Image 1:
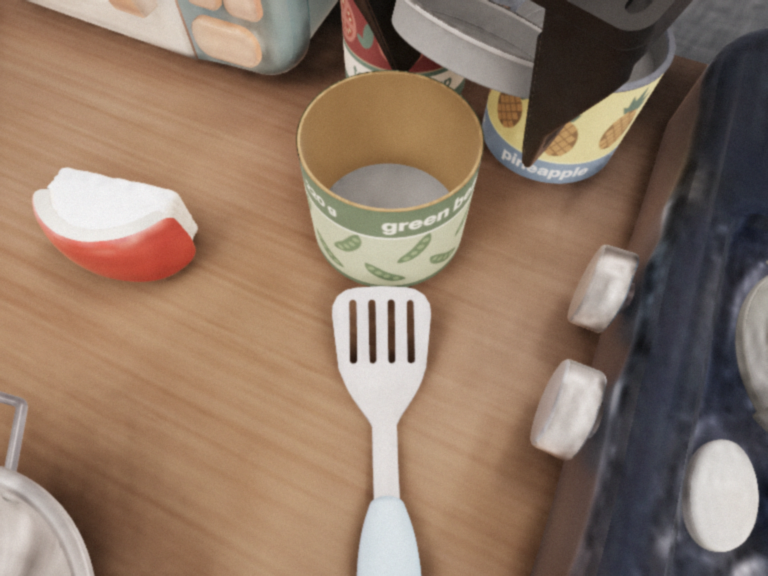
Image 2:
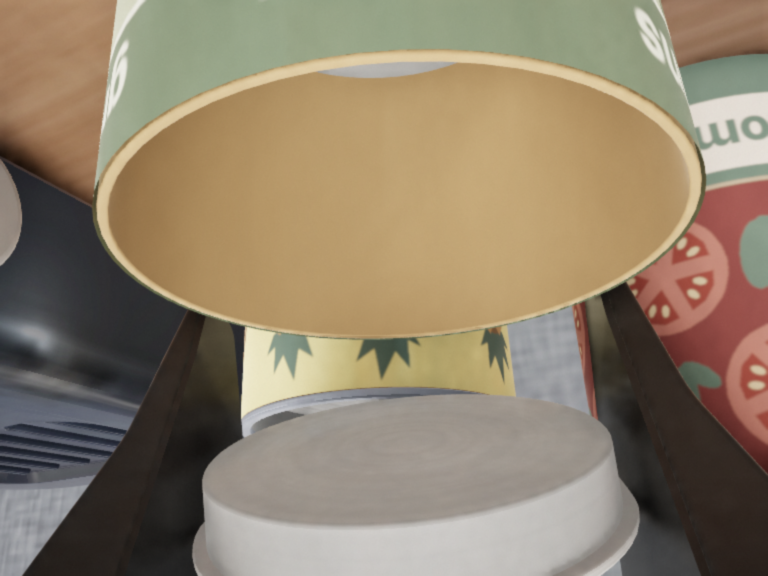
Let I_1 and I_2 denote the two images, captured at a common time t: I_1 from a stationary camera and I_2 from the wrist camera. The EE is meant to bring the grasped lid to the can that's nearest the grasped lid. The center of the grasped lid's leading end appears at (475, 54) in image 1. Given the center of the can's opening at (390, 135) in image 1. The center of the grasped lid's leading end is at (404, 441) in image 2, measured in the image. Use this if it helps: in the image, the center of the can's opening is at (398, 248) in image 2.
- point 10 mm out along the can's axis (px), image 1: (391, 112)
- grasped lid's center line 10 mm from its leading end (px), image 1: (489, 22)
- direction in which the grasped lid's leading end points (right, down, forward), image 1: [-0.33, 0.69, 0.65]
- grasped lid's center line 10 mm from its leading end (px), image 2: (411, 507)
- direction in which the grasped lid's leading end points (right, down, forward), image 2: [-0.11, -0.99, -0.07]
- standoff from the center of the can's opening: 14.9 mm
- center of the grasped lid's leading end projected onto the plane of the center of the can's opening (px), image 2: (399, 345)
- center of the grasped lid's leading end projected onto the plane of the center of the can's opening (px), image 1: (467, 90)
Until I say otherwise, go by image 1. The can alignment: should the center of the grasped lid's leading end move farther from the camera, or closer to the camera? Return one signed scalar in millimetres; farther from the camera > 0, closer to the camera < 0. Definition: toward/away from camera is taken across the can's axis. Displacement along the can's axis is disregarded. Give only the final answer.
-24.7
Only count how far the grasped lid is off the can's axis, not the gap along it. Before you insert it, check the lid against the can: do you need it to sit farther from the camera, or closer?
Closer
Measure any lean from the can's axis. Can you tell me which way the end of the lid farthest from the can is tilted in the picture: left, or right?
Right
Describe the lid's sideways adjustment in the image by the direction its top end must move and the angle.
Left, 16°
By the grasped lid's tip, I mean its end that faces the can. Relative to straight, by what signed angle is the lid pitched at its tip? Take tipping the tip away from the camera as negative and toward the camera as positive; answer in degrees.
+22°
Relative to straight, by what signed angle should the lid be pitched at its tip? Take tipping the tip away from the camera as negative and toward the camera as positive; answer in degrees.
-22°
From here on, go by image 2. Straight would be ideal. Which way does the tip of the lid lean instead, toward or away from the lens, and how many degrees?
Toward the lens, 27°
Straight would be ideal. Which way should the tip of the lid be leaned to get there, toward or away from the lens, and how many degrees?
Away from the lens, 27°
